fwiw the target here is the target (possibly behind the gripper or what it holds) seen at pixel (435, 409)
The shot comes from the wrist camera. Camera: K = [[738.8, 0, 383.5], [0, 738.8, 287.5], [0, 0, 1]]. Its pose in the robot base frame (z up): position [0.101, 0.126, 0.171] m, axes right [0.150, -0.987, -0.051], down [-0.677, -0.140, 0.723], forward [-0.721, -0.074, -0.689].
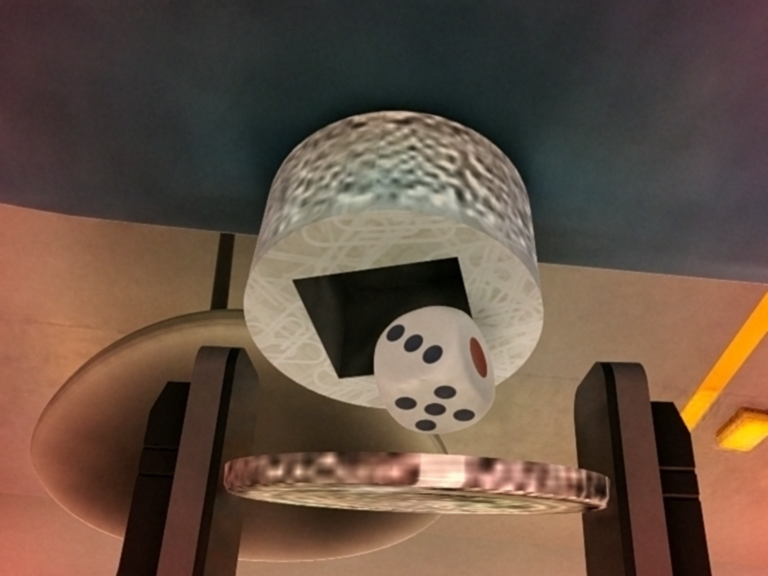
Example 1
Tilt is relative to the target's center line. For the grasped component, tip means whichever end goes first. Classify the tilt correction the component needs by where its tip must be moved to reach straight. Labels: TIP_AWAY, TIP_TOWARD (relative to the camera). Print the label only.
TIP_AWAY
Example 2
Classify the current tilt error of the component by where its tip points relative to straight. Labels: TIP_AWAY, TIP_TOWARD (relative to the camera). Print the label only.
TIP_TOWARD
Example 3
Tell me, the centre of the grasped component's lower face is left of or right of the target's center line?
Left
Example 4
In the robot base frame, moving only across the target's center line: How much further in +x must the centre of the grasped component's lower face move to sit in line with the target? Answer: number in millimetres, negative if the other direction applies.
-2.6
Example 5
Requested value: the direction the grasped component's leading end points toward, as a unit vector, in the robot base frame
[0.40, 0.07, -0.91]
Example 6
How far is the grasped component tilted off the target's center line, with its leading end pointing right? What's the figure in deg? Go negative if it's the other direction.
1
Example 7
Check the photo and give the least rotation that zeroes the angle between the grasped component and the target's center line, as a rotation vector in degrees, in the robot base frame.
[-4, 24, 0]
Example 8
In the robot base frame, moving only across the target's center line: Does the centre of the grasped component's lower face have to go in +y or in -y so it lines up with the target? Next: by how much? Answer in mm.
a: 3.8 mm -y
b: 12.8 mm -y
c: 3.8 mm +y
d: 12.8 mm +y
a
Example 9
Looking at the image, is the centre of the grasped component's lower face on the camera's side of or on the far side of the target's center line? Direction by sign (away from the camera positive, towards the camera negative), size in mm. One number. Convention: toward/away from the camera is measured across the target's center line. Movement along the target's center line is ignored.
-3.2
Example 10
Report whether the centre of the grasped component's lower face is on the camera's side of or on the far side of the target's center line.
Camera's side
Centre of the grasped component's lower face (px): (414,477)
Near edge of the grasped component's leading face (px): (411,452)
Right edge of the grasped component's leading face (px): (604,484)
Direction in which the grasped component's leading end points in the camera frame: [0.04, -0.94, 0.34]
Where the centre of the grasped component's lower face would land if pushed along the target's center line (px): (416,398)
